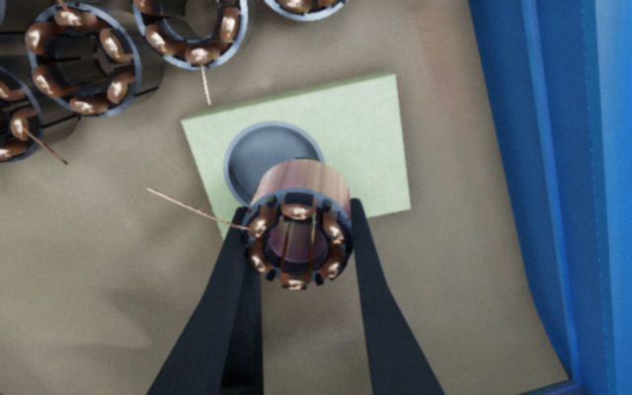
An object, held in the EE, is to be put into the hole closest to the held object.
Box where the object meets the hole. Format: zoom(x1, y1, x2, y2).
zoom(190, 110, 410, 330)
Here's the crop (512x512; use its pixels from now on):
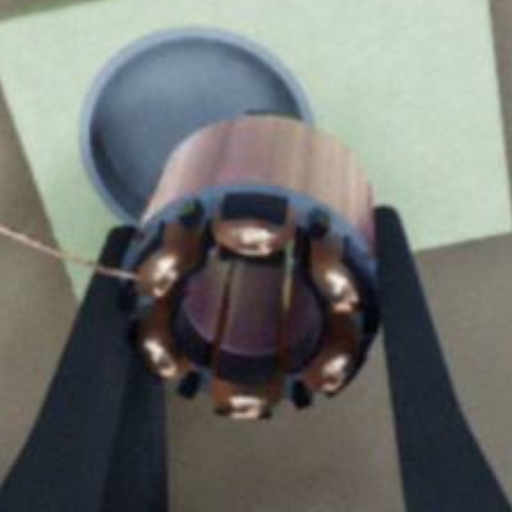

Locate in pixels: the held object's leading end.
(266, 205)

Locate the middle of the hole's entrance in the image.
(197, 143)

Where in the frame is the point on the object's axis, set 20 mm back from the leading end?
(256, 269)

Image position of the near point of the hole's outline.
(206, 37)

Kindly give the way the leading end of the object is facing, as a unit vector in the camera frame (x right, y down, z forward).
[0.05, -0.48, 0.88]

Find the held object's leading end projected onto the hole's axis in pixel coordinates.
(191, 174)

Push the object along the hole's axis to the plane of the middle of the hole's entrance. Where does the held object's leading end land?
(266, 172)

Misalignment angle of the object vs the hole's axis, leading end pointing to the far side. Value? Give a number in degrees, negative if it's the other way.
-5

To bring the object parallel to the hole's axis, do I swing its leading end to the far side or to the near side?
Far side

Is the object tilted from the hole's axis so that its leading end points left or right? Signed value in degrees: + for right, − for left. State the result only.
4

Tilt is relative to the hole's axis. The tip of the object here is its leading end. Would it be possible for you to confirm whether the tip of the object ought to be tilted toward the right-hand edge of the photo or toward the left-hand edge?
It ought to be tilted toward the left-hand edge.

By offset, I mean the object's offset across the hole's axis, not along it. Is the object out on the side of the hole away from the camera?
Yes

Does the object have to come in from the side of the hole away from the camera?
Yes
